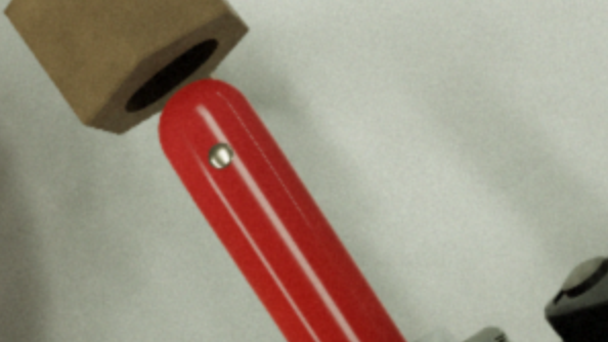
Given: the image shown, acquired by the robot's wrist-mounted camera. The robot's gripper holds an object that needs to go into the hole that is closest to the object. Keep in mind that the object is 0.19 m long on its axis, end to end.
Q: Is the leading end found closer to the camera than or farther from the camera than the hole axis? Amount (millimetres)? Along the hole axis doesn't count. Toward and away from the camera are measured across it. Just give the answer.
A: Closer, 2 mm
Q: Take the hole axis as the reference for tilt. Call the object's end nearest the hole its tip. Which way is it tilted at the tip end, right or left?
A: right
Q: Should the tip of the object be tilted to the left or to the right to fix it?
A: The tip should be tilted to the left.
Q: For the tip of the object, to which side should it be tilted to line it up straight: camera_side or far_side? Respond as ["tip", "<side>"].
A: ["tip", "camera_side"]
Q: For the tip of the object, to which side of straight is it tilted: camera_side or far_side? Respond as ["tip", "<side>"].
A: ["tip", "far_side"]
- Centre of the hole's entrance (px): [172, 75]
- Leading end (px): [183, 90]
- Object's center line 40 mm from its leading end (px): [304, 276]
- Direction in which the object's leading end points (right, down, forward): [-0.55, -0.71, 0.44]
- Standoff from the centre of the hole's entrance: 4 mm
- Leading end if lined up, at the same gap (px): [184, 92]
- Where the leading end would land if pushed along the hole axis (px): [170, 74]
